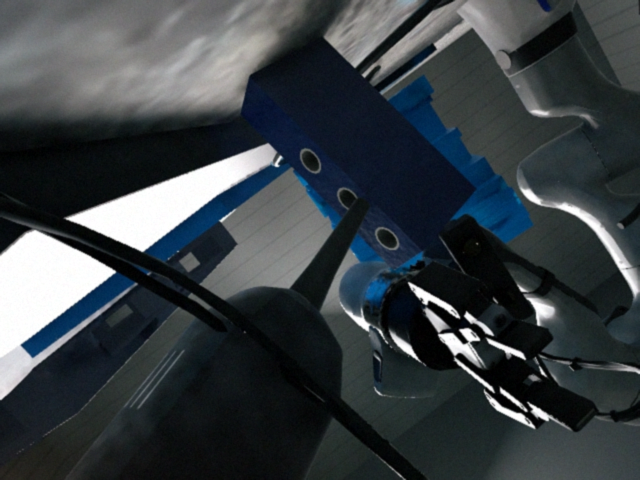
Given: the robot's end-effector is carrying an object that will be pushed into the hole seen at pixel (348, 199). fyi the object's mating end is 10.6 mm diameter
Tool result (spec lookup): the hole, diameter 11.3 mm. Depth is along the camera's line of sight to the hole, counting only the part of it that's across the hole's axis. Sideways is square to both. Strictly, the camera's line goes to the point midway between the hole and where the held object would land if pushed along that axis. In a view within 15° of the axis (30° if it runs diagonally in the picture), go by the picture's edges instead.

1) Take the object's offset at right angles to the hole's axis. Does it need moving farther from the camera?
Yes.
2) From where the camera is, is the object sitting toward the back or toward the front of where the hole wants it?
front
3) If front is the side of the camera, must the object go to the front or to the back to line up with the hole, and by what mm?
To the back, 10.1 mm.
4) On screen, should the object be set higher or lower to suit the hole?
higher
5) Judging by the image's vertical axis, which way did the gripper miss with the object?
Down
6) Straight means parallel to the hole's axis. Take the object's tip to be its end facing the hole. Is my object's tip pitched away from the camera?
Yes.
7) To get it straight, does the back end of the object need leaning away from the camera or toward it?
Away from the camera
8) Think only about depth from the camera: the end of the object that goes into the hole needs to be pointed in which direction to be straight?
Toward the camera
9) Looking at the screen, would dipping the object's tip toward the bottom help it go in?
Yes
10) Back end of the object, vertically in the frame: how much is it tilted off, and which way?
11°, down
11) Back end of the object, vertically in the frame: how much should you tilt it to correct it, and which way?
11°, up
